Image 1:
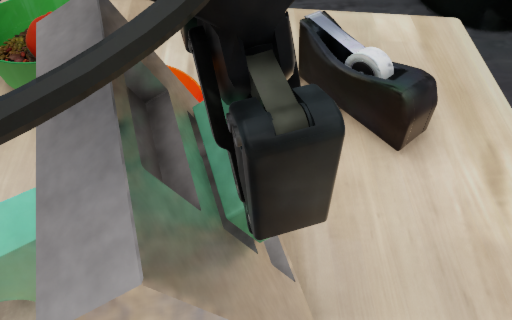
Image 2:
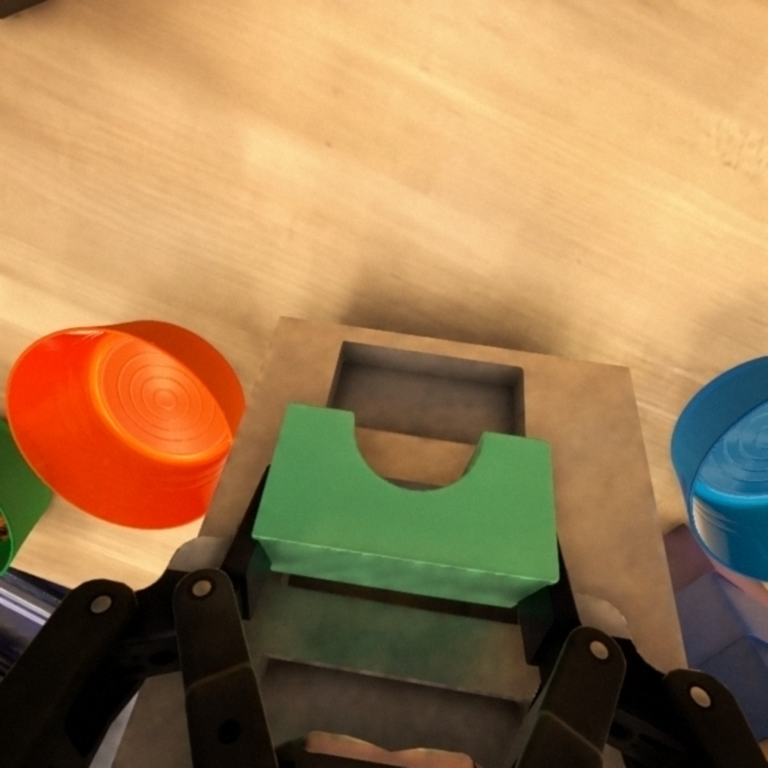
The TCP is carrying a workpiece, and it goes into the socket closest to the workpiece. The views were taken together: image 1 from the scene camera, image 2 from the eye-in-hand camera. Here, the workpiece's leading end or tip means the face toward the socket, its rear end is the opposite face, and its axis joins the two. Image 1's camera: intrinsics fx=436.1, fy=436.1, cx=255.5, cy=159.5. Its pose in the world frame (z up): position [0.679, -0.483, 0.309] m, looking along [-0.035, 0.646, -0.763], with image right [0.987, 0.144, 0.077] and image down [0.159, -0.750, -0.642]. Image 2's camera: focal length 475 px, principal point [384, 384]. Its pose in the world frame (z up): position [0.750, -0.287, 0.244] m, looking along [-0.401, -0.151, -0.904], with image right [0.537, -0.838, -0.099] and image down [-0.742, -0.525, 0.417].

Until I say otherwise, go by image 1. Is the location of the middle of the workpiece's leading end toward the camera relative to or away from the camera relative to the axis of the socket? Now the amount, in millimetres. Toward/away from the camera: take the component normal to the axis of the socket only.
5 mm away
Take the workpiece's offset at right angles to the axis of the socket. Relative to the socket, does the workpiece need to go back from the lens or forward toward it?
Forward toward the lens, 5 mm.
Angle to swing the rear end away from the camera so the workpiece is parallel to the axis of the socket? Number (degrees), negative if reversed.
+1
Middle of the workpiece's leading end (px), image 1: [224, 173]
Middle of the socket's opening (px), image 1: [221, 180]
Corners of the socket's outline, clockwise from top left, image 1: [186, 109], [221, 146], [258, 254], [222, 227]
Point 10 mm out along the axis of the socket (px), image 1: [237, 171]
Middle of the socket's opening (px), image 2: [411, 539]
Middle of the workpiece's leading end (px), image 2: [398, 527]
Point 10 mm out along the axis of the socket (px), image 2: [414, 529]
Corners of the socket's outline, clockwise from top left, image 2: [310, 465], [527, 499], [531, 628], [279, 585]
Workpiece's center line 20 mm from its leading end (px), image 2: [404, 507]
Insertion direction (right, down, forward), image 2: [-0.06, 0.58, 0.82]
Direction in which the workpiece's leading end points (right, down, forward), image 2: [-0.06, 0.55, 0.83]
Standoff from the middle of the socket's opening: 2 mm
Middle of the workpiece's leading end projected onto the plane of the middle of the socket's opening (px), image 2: [398, 529]
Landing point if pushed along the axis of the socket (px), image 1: [221, 175]
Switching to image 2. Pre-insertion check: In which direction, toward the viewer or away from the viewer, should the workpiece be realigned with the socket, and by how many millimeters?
Toward the viewer, 2 mm
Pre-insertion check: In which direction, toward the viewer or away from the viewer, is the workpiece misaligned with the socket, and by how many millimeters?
Away from the viewer, 2 mm
